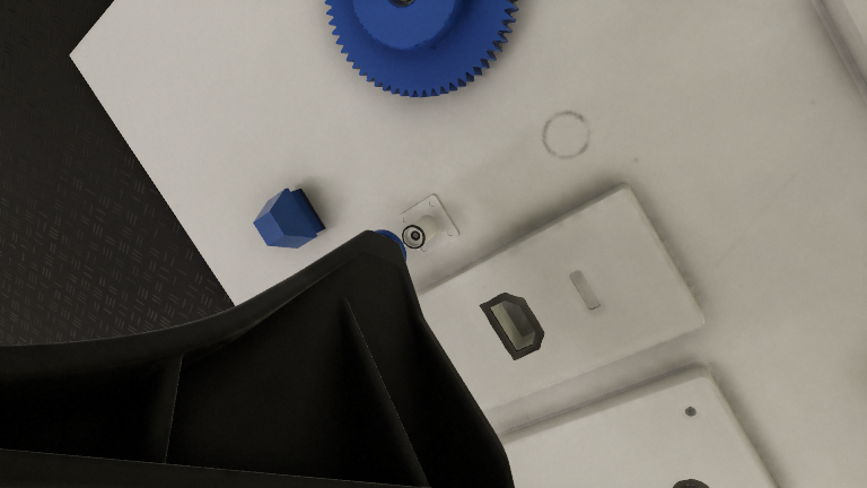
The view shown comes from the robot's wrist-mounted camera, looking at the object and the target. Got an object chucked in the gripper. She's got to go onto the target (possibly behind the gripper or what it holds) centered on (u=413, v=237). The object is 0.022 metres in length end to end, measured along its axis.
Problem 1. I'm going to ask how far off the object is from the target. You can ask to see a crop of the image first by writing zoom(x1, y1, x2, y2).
zoom(350, 180, 470, 300)
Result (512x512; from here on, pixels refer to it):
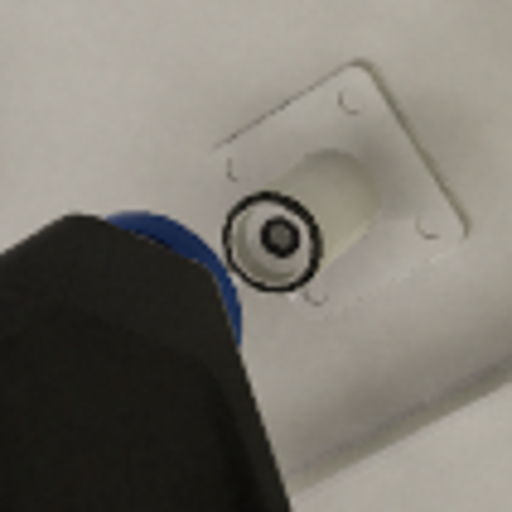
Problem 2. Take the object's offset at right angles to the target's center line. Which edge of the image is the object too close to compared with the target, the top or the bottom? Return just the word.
top
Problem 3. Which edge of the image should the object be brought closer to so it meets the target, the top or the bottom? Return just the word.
bottom
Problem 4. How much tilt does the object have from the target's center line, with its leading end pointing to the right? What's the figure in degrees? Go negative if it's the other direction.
5
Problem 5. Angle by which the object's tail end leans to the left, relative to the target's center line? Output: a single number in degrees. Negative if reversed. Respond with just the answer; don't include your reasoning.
5
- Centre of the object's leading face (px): (152, 306)
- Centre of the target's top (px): (270, 244)
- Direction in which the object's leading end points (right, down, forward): [0.40, -0.31, 0.86]
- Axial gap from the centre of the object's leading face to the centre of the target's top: 21 mm
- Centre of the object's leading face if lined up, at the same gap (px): (164, 324)
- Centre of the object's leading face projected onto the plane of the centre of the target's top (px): (259, 229)
